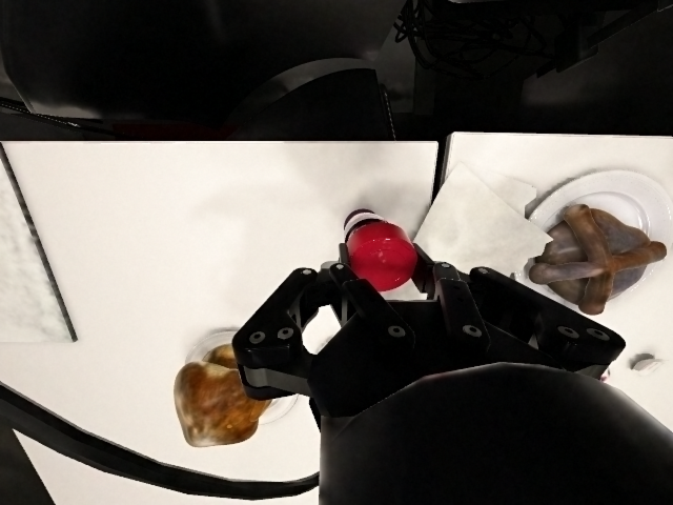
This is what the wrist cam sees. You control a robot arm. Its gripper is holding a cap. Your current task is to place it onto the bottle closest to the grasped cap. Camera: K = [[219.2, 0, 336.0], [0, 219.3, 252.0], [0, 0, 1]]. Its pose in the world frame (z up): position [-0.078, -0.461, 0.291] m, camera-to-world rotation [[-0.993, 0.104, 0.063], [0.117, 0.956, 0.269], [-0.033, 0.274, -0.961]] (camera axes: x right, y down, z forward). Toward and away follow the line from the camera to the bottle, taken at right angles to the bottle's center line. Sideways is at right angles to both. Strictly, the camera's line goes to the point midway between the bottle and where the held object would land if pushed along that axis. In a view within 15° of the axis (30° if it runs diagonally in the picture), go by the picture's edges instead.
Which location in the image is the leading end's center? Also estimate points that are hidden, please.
(377, 250)

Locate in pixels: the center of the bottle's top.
(372, 248)

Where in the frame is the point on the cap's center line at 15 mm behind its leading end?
(380, 263)

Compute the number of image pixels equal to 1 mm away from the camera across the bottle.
1.1

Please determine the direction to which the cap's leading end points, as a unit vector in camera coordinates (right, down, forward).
[-0.03, -0.60, 0.80]

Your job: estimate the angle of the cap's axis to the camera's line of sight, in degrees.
38

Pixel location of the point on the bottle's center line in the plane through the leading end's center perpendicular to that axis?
(375, 254)

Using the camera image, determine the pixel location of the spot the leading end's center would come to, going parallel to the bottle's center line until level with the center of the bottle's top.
(373, 244)

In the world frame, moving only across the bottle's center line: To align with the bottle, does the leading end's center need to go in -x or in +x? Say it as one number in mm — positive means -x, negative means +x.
-1.4

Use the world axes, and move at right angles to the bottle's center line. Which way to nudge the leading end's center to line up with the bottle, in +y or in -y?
+y

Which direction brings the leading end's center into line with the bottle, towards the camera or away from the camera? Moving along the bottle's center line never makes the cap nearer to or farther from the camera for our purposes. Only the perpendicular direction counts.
Away

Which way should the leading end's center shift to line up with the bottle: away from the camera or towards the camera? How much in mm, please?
1.9 mm away

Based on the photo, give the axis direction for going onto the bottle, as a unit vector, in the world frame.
[0.00, 0.00, -1.00]

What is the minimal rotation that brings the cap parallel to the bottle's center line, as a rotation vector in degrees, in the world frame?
[21, 1, 0]

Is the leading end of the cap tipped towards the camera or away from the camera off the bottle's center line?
Towards

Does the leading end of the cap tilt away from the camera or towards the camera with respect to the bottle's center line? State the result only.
Towards
